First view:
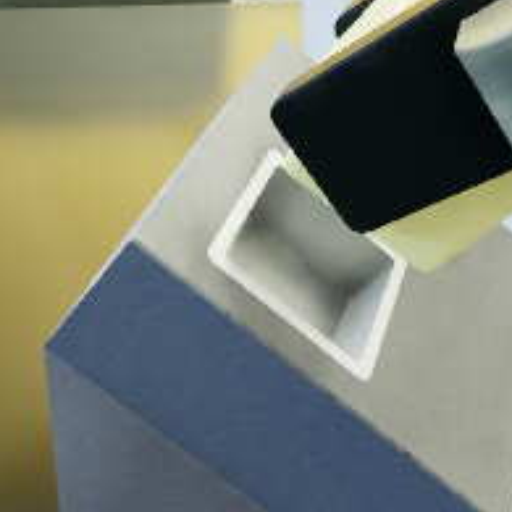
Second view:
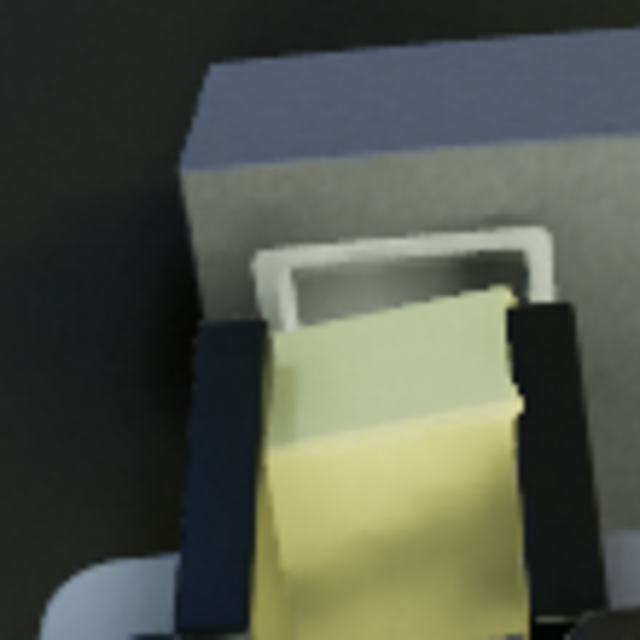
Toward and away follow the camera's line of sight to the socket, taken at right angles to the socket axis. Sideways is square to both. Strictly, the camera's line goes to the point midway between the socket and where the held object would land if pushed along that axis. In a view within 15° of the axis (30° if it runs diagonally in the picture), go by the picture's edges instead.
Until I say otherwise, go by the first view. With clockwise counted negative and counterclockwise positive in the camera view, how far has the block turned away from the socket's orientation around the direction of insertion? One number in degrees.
+8.0°

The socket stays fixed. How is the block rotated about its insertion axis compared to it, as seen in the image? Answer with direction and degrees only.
counterclockwise 8.0 degrees

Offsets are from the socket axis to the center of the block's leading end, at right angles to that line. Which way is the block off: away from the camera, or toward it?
toward

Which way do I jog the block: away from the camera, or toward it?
away

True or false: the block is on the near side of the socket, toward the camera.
True

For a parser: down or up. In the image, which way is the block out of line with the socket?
up
